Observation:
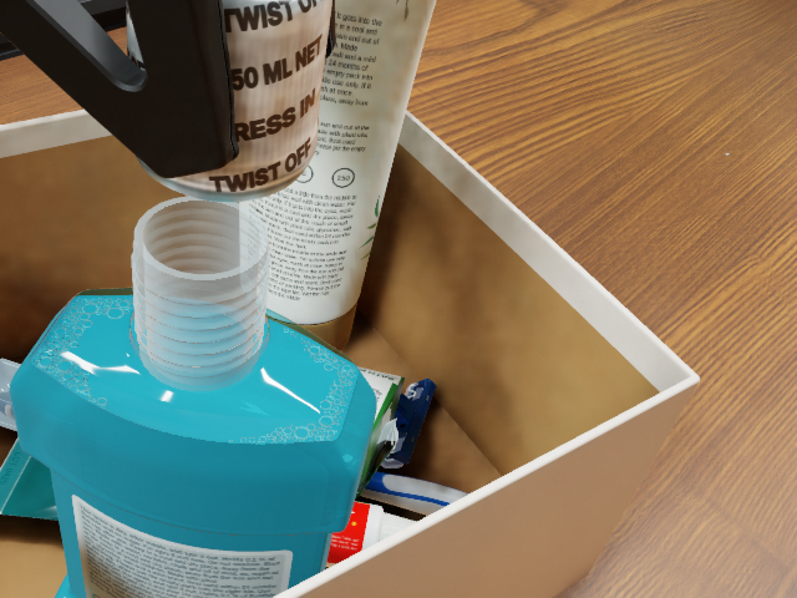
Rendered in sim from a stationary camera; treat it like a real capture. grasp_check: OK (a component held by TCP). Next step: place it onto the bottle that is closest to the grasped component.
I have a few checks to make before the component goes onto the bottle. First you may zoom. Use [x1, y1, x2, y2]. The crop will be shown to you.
[0, 0, 410, 410]
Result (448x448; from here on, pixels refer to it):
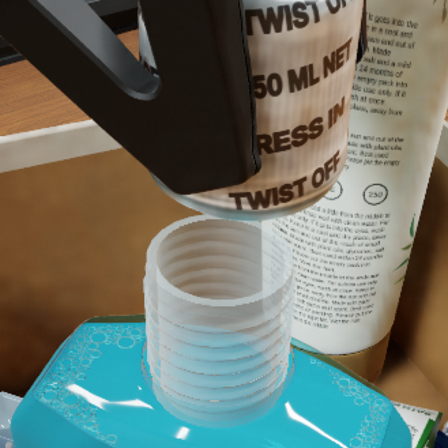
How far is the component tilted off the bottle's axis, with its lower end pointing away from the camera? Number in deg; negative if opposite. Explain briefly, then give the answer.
If it were straight, the component would be seen about 55° from end-on
It's seen about 55° from end-on
Its upper end leans 55 - 55 = 0°
=> 0
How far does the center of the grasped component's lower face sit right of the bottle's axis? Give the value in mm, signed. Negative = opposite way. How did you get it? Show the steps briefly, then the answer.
Lower end at (243, 165), bottle at (220, 257)
Gap along the axis ≈ 11.3 mm
Pushed straight on, it lands at (241, 220)
Its miss has a component of 19.5 px right
Scale that way ≈ 6.1 px/mm
Offset = 19.5 / 6.1 = 3.2 mm
=> 3.2
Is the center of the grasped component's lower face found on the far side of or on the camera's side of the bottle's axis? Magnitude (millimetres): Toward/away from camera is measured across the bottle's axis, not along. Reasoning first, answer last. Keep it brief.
Lower end at (243, 165), bottle at (220, 257)
Gap along the axis ≈ 11.3 mm
Pushed straight on, it lands at (241, 220)
Its miss has a component of 37.9 px away from the camera
Scale that way ≈ 3.74 px/mm
Offset = 37.9 / 3.74 = 10.1 mm
=> Far side, 10.1 mm
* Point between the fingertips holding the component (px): (276, 114)
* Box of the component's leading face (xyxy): [144, 112, 337, 225]
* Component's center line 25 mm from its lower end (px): (251, 25)
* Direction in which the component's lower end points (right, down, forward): [-0.18, 0.71, 0.68]
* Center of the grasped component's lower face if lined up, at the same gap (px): (221, 201)
